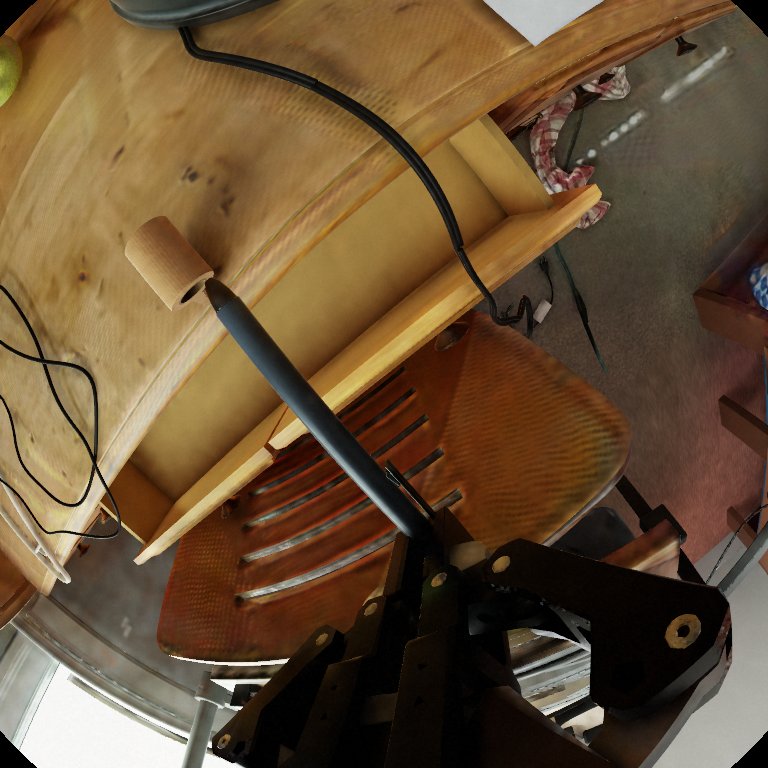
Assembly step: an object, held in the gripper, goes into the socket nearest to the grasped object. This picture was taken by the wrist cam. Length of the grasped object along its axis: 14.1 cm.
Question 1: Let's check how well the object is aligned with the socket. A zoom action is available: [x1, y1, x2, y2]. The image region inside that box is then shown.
[160, 210, 300, 350]
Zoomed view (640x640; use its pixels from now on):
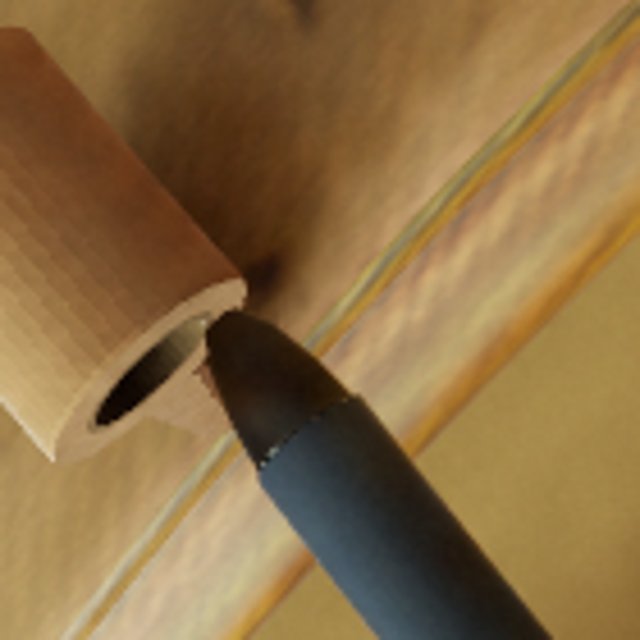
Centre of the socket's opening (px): [150, 372]
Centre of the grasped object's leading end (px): [219, 319]
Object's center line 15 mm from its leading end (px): [329, 464]
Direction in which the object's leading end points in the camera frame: [-0.63, -0.77, -0.14]
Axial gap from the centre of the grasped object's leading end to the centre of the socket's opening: 2.4 mm
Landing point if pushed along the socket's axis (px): [200, 297]
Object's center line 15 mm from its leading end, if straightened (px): [344, 459]
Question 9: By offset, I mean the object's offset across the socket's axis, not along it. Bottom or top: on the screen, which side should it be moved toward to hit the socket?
bottom
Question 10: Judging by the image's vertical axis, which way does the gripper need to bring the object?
Down
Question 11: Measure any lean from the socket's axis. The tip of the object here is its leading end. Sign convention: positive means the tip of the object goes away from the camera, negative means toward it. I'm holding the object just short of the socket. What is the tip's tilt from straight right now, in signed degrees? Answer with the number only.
9
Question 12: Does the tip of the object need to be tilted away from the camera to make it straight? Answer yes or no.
no
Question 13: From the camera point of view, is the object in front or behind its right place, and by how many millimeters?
In front, 6.5 mm
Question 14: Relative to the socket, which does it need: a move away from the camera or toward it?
away
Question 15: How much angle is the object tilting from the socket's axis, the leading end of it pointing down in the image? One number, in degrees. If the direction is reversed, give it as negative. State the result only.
-5
